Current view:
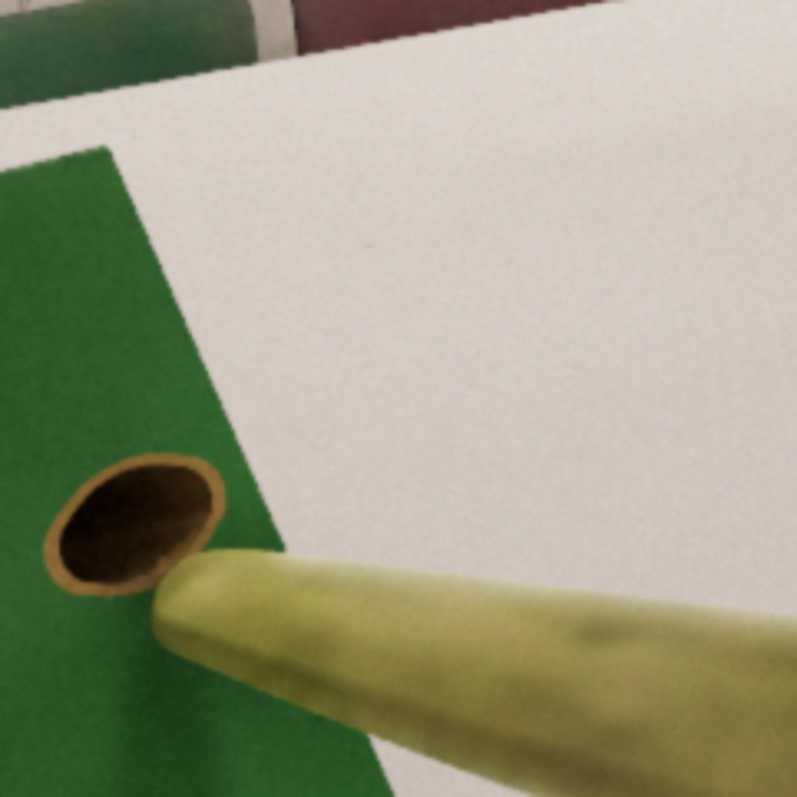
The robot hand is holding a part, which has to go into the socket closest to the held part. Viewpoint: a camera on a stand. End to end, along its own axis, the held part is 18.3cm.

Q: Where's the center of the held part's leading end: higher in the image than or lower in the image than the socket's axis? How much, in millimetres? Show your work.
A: Leading end at (202, 595), socket at (138, 523)
Gap along the axis ≈ 2.9 mm
Pushed straight in, it lands at (180, 597)
Its miss has a component of 80.4 px down in the image
Scale that way ≈ 12.52 px/mm
Offset = 80.4 / 12.52 = 6.4 mm
Answer: lower, 6.4 mm
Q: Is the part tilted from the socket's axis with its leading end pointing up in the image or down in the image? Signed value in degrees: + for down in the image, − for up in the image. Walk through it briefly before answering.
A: Leading end at (202, 595)
30 mm back along its center line: (483, 662)
If it were straight, that would be at (556, 561)
The difference has a component of 87.2 px down in the image
At about 20.38 px/mm, that's 87.2 / 20.38 = 4.3 mm
Its tail end leans asin(4.3 / 30) = 8° that way, so its leading end points up in the image
Answer: -8
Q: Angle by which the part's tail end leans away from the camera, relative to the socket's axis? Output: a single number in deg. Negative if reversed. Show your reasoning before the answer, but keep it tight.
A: Leading end at (202, 595)
30 mm back along its center line: (483, 662)
If it were straight, that would be at (556, 561)
The difference has a component of 82.8 px toward the camera
At about 13.83 px/mm, that's 82.8 / 13.83 = 6.0 mm
Its tail end leans asin(6.0 / 30) = 12° that way, so its leading end points away from the camera
Answer: -12
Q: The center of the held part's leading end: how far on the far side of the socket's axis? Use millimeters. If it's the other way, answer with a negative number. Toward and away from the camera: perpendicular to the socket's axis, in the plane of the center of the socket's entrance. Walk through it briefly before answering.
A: Leading end at (202, 595), socket at (138, 523)
Gap along the axis ≈ 2.9 mm
Pushed straight in, it lands at (180, 597)
Its miss has a component of 25.0 px away from the camera
Scale that way ≈ 10.21 px/mm
Offset = 25.0 / 10.21 = 2.4 mm
Answer: 2.4
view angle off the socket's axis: 35°
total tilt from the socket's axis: 14°
